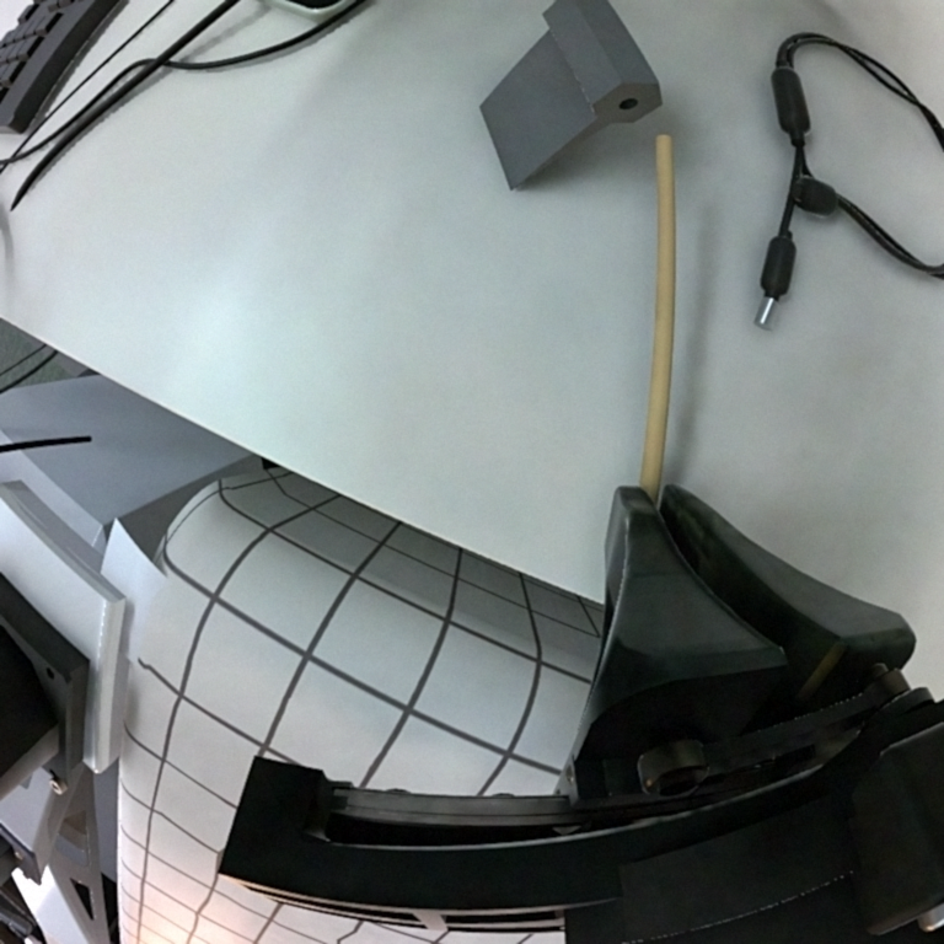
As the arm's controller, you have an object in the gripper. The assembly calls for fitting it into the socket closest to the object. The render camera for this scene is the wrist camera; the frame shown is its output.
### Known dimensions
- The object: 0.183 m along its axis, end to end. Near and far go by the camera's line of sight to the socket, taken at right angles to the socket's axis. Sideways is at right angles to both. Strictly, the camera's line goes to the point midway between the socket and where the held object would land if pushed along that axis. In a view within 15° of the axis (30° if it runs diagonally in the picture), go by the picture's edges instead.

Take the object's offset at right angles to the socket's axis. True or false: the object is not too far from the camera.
False
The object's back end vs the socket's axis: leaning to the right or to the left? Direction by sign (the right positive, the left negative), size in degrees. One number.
-19
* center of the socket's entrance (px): (628, 104)
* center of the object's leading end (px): (663, 138)
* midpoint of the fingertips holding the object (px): (643, 513)
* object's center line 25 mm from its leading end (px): (666, 224)
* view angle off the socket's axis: 58 deg
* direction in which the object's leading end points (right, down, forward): [0.05, -0.97, -0.23]
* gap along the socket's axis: 9 mm
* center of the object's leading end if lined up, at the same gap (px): (642, 131)
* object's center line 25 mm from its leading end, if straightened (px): (699, 221)
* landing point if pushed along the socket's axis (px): (650, 111)
